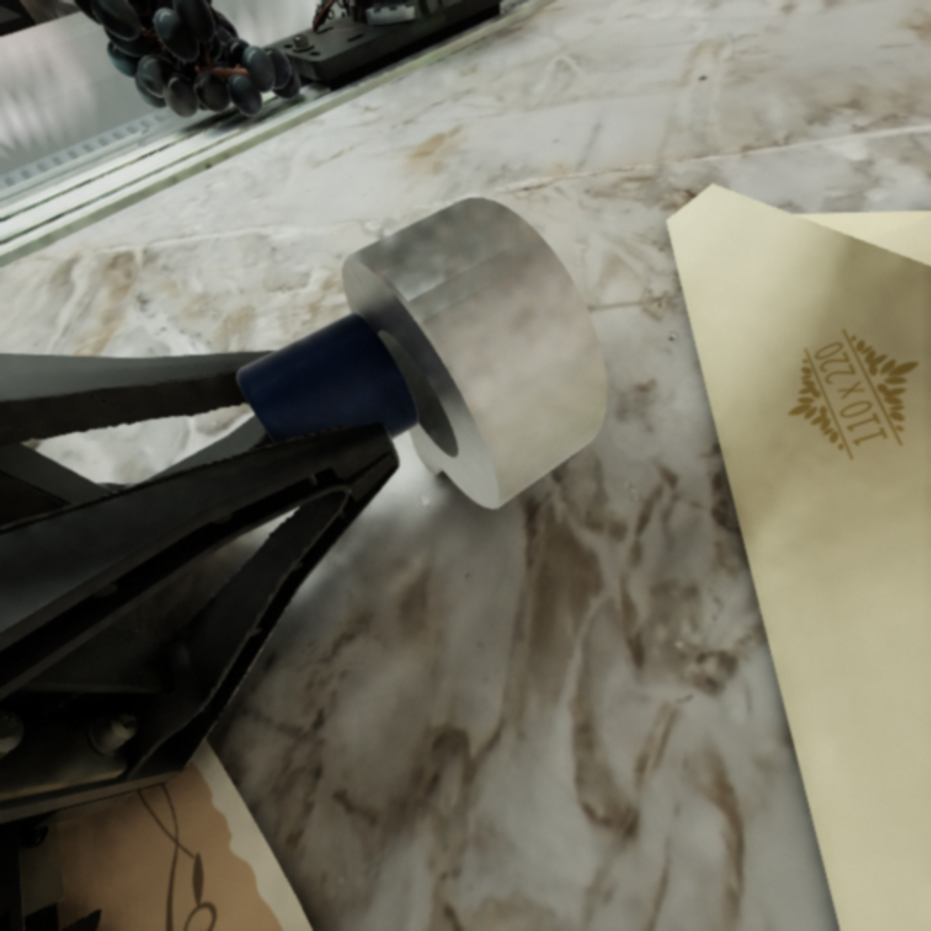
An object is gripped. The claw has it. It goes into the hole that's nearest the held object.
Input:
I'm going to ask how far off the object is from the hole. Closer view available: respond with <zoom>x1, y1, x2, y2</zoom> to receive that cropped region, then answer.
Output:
<zoom>180, 170, 470, 460</zoom>
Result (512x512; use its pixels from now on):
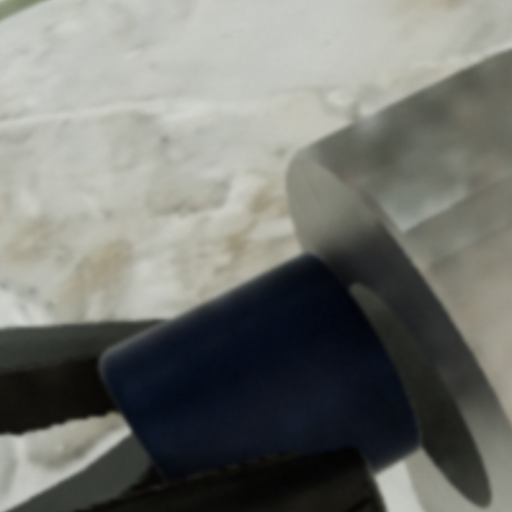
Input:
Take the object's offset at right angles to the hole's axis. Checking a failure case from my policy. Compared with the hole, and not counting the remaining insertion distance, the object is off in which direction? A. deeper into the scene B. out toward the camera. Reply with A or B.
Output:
A
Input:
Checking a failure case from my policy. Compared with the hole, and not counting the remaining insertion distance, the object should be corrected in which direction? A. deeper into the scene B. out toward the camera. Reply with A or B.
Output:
B
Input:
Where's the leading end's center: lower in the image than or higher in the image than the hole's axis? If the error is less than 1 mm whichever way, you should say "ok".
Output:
higher
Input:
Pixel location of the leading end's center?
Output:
(362, 356)
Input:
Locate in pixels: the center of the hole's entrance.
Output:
(418, 402)
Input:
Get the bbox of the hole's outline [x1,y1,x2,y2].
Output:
[349, 283, 491, 507]
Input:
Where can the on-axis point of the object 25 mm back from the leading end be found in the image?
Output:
(169, 462)
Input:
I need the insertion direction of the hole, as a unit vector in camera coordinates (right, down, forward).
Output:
[0.81, -0.54, 0.22]
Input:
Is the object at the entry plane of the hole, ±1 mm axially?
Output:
yes
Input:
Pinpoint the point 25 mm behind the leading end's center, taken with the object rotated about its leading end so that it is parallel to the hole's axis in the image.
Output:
(172, 465)
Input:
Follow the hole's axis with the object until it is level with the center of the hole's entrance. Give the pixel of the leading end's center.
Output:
(369, 352)
